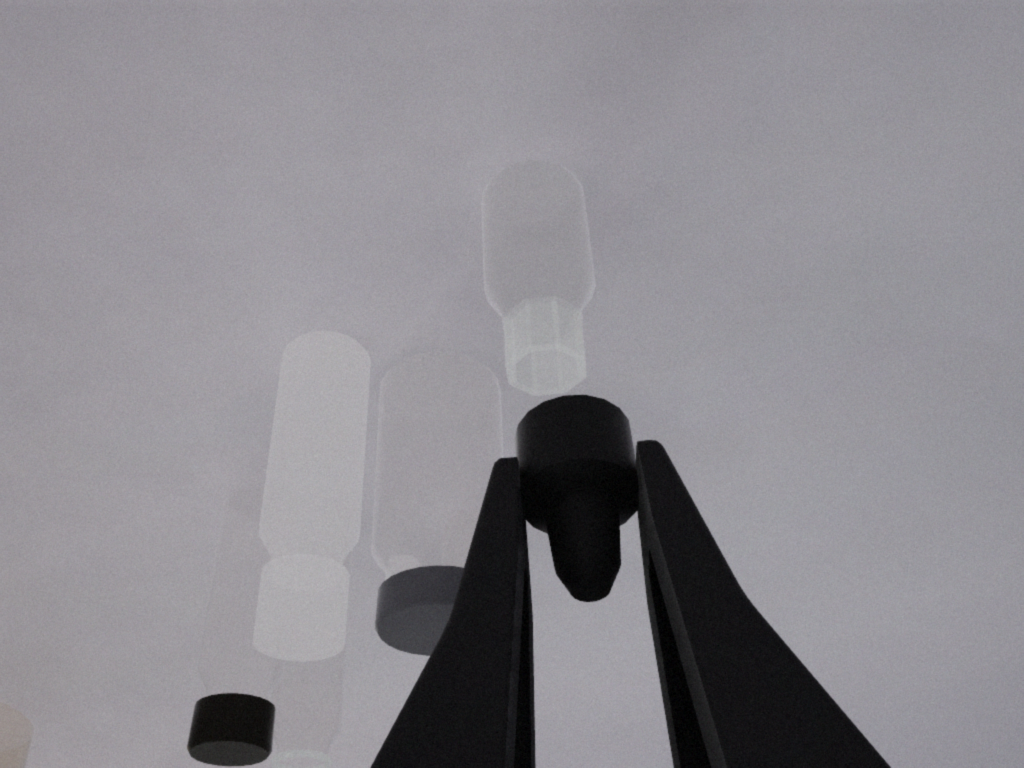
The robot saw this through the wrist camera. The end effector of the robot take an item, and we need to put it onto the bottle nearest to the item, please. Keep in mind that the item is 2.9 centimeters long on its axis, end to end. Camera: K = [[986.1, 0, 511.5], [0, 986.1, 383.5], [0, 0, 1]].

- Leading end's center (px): [573, 435]
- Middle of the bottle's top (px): [545, 371]
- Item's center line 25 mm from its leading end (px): [585, 565]
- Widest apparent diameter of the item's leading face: 117 px
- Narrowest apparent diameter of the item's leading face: 79 px
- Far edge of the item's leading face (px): [575, 474]
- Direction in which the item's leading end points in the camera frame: [-0.02, -0.69, 0.73]
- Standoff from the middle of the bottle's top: 13 mm
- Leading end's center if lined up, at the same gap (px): [551, 436]
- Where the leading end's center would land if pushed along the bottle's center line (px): [566, 370]

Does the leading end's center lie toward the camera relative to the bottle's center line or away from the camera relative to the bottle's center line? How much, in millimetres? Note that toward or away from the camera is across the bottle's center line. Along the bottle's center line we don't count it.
0 mm

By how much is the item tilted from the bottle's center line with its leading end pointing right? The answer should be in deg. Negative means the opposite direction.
0

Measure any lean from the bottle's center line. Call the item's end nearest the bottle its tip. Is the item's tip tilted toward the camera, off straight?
No.

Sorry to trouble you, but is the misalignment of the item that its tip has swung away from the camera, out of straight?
Yes
